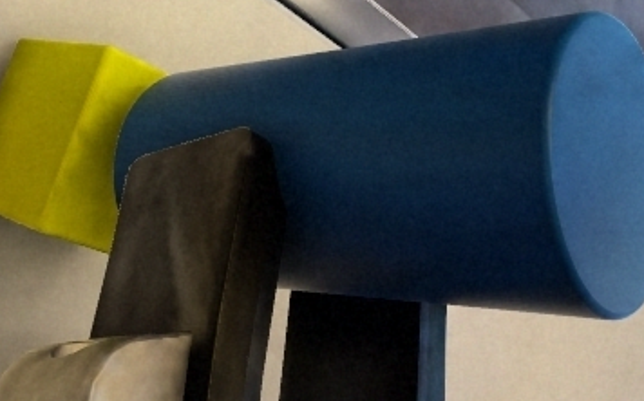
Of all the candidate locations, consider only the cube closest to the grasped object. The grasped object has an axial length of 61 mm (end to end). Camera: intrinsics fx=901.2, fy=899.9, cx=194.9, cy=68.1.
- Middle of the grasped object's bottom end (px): x=191, y=173
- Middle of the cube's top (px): x=149, y=166
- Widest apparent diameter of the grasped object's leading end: 207 px
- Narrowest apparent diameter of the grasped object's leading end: 150 px
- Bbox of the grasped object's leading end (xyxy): [111, 71, 260, 279]
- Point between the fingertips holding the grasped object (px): x=294, y=204
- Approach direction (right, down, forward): [-0.62, -0.06, 0.78]
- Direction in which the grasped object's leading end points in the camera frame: [-0.69, 0.09, 0.71]
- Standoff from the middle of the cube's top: 5.7 mm
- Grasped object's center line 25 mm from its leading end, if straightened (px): x=316, y=203
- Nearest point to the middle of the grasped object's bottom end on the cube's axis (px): x=172, y=172
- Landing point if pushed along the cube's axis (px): x=168, y=168

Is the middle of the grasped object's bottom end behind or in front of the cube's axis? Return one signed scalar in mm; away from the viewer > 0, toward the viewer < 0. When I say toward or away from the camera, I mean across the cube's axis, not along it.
3.5

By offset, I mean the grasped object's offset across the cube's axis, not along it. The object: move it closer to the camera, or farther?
Closer

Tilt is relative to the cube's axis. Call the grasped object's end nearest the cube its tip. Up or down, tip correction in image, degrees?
Up 9.7°

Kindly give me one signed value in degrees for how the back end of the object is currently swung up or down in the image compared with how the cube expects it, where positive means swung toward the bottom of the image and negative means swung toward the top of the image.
-9.7°

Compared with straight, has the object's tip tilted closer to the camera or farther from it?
Closer to the camera.
